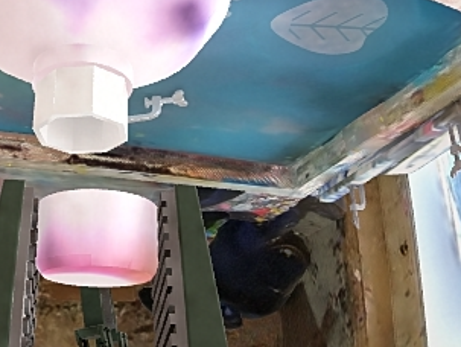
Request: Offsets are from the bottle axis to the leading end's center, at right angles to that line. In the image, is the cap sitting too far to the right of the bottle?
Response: Yes
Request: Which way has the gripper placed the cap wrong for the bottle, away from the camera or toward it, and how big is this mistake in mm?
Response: Away from the camera, 4.4 mm.
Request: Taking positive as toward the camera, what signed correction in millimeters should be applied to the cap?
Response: +4.4 mm
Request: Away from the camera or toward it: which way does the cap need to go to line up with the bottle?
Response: toward
